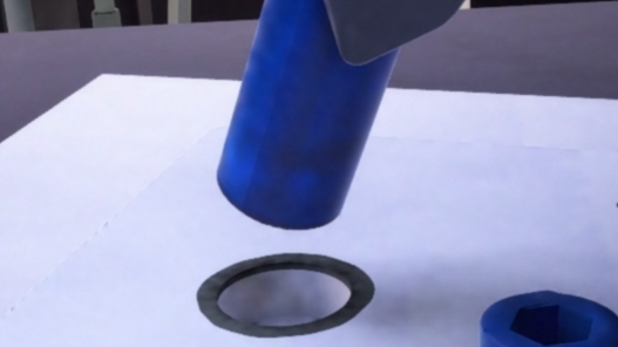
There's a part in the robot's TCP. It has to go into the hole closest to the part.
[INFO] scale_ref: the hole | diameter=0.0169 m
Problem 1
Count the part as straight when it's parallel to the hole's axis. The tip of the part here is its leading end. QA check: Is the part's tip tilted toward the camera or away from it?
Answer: The tip is tilted 14.9° away from the camera.

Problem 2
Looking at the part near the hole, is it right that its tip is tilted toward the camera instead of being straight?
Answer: No

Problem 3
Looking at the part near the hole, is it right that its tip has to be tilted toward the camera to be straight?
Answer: Yes

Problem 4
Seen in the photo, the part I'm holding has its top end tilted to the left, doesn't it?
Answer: No

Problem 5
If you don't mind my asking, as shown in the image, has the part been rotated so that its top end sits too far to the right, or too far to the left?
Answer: Its top end sits 17.6° too far to the right.

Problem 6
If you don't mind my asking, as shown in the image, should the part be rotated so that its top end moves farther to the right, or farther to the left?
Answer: Its top end should move 17.6° farther to the left.
